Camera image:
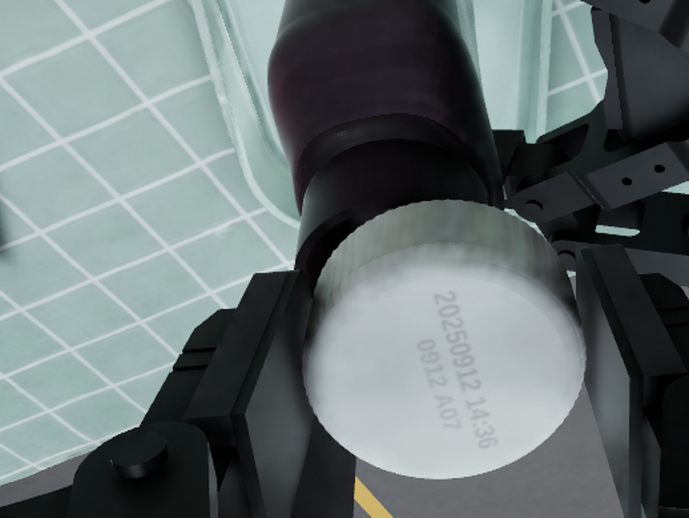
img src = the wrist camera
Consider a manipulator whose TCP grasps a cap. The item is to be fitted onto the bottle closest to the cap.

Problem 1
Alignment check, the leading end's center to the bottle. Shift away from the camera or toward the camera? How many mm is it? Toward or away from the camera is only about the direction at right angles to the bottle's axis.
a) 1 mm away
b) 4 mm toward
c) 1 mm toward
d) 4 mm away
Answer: d
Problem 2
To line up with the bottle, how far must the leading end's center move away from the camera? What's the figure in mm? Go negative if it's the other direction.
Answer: 4
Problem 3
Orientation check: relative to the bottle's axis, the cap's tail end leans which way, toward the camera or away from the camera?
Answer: toward
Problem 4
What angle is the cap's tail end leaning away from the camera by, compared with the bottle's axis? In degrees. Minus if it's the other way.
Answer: -13.1
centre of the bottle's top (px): [396, 277]
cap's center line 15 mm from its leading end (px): [447, 373]
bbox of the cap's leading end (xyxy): [313, 198, 573, 415]
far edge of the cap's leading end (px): [445, 416]
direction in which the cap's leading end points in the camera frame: [-0.11, -0.44, 0.89]
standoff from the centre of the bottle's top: 13 mm
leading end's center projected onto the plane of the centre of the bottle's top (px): [442, 259]
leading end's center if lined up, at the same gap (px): [396, 334]
